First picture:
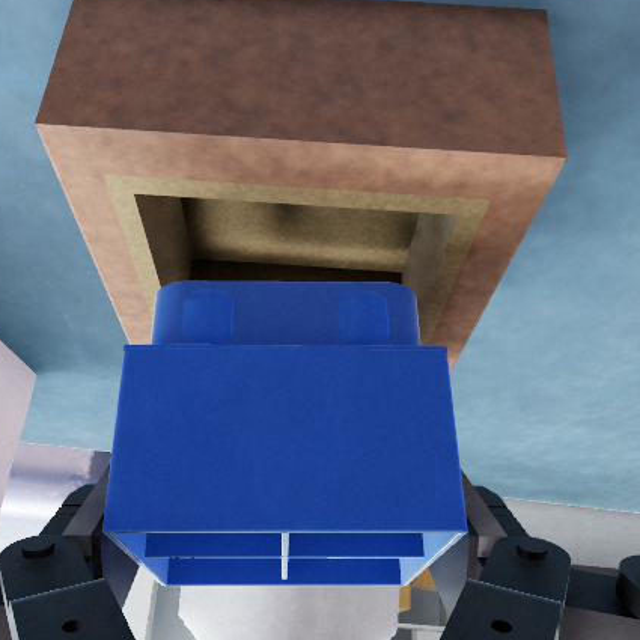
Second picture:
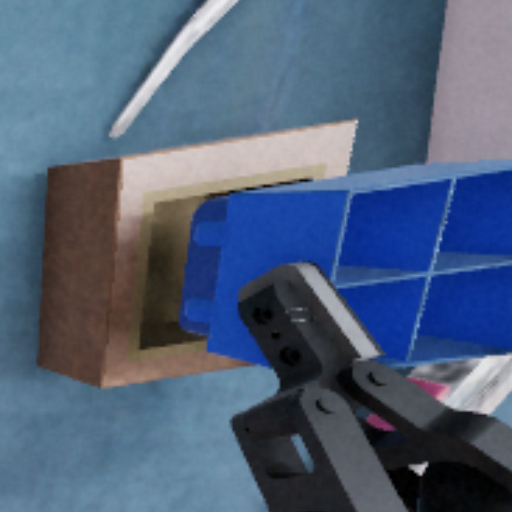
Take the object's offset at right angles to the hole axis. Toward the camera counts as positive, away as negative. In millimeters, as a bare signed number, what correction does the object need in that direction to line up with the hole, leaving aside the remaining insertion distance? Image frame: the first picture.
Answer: 4.3

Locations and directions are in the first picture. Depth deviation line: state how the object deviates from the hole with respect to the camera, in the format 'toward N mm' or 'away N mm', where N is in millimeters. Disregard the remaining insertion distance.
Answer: away 4.3 mm

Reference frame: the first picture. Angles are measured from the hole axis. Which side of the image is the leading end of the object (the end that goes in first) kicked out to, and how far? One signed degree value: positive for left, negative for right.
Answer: 4°

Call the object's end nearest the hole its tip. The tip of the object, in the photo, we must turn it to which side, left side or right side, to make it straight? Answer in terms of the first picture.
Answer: right

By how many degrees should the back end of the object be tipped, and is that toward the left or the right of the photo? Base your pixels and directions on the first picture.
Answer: 4°, toward the left.

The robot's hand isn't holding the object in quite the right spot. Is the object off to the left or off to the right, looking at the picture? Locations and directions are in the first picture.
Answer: It's off to the left.

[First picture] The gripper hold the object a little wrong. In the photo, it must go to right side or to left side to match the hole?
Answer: Right side

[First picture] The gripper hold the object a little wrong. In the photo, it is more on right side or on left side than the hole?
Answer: Left side
